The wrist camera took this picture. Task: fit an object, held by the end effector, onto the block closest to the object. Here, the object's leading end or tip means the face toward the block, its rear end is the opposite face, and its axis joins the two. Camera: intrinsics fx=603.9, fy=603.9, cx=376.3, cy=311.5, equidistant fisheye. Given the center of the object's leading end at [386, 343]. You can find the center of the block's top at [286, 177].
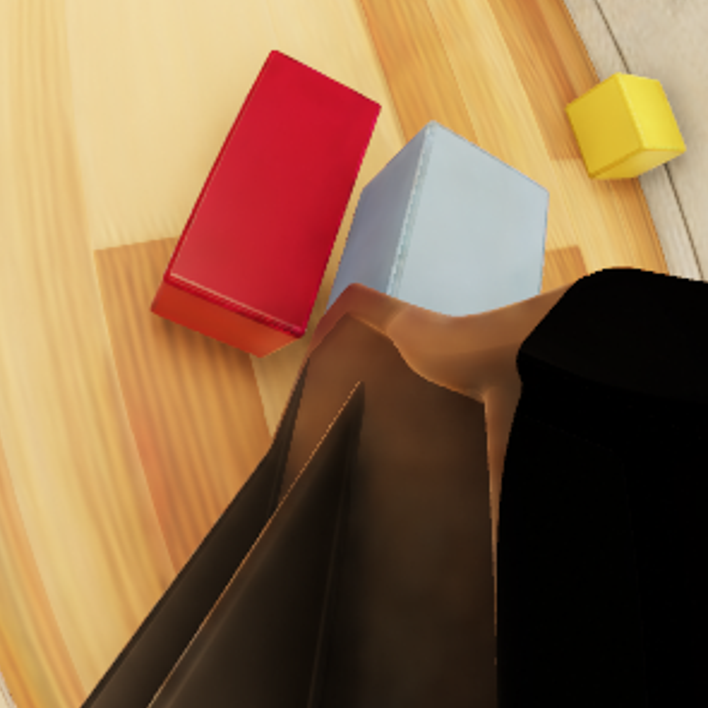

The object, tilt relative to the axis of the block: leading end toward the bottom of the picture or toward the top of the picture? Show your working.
Leading end at [386, 343]
20 mm back along its center line: [444, 312]
If it were straight, that would be at [442, 323]
The difference has a component of 11.0 px toward the top of the picture
At about 5.97 px/mm, that's 11.0 / 5.97 = 1.8 mm
Its rear end leans asin(1.8 / 20) = 5° that way, so its leading end points toward the bottom of the picture
=> Down

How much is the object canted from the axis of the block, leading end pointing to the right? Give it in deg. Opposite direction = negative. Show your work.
Leading end at [386, 343]
20 mm back along its center line: [444, 312]
If it were straight, that would be at [442, 323]
The difference has a component of 2.6 px to the right
At about 5.18 px/mm, that's 2.6 / 5.18 = 0.5 mm
Its rear end leans asin(0.5 / 20) = 1° that way, so its leading end points to the left
=> -1

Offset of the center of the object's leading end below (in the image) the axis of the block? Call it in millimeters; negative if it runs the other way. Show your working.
Leading end at [386, 343], block at [286, 177]
Gap along the axis ≈ 6.1 mm
Pushed straight on, it lands at [372, 348]
Its miss has a component of 159.2 px toward the bottom of the picture
Scale that way ≈ 4.74 px/mm
Offset = 159.2 / 4.74 = 33.6 mm
=> 33.6

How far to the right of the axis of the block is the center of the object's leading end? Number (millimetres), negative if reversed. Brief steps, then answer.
Leading end at [386, 343], block at [286, 177]
Gap along the axis ≈ 6.1 mm
Pushed straight on, it lands at [372, 348]
Its miss has a component of 91.6 px to the right
Scale that way ≈ 4.68 px/mm
Offset = 91.6 / 4.68 = 19.6 mm
=> 19.6
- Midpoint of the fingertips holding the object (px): [412, 334]
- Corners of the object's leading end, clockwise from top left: [359, 188], [467, 244], [415, 515], [277, 472]
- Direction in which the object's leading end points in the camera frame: [-0.47, 0.30, 0.83]
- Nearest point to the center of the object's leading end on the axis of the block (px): [295, 164]
